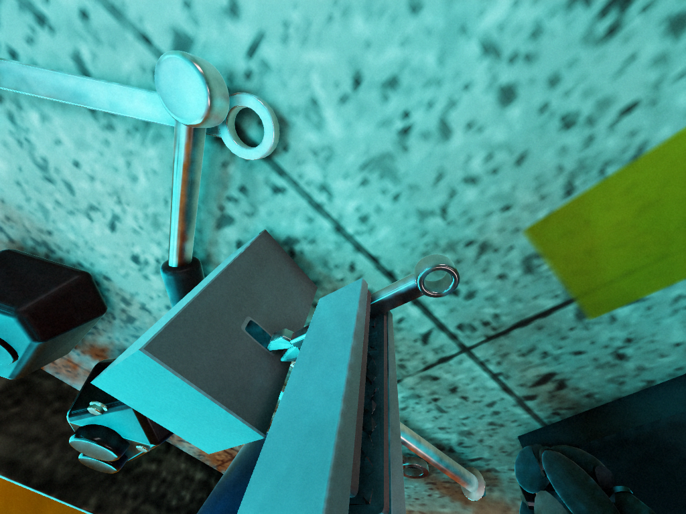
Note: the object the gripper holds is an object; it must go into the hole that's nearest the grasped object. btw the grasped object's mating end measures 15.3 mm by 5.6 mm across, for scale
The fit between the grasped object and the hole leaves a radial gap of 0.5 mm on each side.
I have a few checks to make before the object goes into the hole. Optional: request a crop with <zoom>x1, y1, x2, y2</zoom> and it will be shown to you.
<zoom>220, 310, 320, 410</zoom>
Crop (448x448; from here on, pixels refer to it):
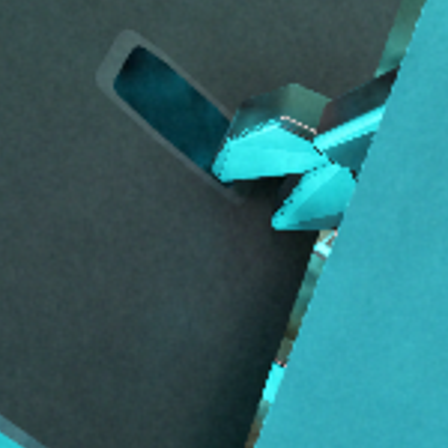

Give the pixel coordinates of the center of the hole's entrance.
(184, 116)

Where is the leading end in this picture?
(250, 184)

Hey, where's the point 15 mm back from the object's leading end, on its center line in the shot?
(364, 130)

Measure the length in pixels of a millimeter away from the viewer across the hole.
8.2

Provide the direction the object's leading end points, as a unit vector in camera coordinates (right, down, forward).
[-0.80, 0.47, 0.37]

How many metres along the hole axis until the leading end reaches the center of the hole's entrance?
0.0012 m

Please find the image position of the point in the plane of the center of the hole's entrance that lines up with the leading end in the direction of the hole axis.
(242, 188)

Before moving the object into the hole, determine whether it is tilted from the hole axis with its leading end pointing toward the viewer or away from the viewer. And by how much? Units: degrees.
0°

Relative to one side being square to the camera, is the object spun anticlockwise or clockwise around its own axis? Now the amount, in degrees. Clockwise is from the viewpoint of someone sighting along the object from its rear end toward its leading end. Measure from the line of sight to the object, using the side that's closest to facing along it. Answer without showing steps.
Anticlockwise, 36°

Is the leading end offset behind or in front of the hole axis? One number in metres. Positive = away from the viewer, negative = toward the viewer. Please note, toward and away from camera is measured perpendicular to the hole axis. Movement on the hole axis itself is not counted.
0.0033

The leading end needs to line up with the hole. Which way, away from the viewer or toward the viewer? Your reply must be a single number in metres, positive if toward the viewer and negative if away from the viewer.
0.0033

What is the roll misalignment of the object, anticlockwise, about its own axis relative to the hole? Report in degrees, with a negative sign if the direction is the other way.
1
